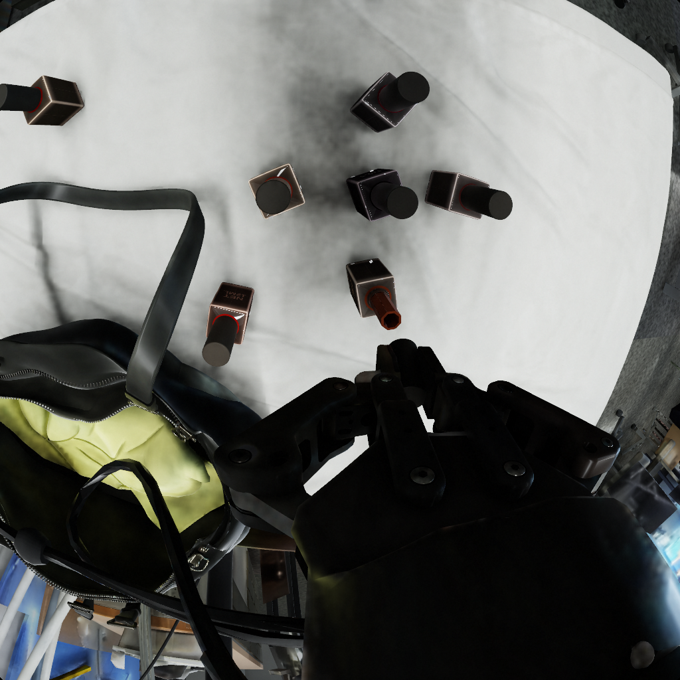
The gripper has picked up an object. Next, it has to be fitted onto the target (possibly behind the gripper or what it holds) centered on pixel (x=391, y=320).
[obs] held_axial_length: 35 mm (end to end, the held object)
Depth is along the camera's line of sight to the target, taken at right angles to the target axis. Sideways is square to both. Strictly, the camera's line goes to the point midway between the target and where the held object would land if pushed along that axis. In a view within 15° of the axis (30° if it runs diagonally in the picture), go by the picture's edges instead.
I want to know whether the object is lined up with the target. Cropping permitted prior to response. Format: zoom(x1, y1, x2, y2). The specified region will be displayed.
zoom(330, 300, 480, 450)
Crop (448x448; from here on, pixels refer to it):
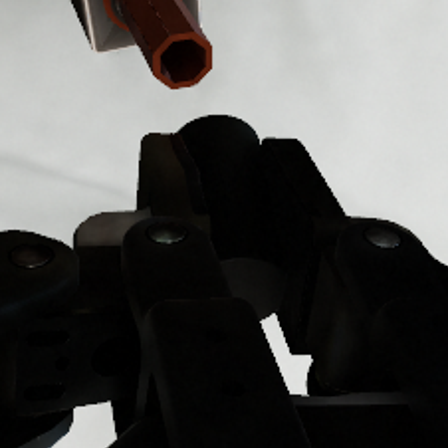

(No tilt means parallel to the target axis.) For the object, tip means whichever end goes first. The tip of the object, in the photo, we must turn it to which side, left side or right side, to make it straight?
left

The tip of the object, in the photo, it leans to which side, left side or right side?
right

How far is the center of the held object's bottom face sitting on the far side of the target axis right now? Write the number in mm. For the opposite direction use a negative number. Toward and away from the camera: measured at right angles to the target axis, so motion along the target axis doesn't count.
7.3

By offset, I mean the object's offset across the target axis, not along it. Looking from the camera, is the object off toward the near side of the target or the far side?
Far side

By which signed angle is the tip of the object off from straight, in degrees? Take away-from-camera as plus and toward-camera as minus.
-2°

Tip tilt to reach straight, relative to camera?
2° away from the camera.

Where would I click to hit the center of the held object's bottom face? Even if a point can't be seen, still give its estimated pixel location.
(214, 150)

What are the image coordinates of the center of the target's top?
(183, 61)

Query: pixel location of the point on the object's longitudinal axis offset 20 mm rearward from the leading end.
(226, 228)

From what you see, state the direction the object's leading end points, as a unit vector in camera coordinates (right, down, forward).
[0.04, -0.62, 0.78]

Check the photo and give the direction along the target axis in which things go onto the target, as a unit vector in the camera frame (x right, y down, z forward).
[-0.13, -0.50, 0.86]

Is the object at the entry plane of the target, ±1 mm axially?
No

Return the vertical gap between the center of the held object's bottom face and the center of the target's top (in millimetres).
20.0

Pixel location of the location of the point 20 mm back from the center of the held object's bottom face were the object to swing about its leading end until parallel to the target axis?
(248, 214)

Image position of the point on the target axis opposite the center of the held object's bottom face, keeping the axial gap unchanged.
(213, 112)

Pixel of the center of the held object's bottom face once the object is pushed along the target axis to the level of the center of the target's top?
(184, 96)
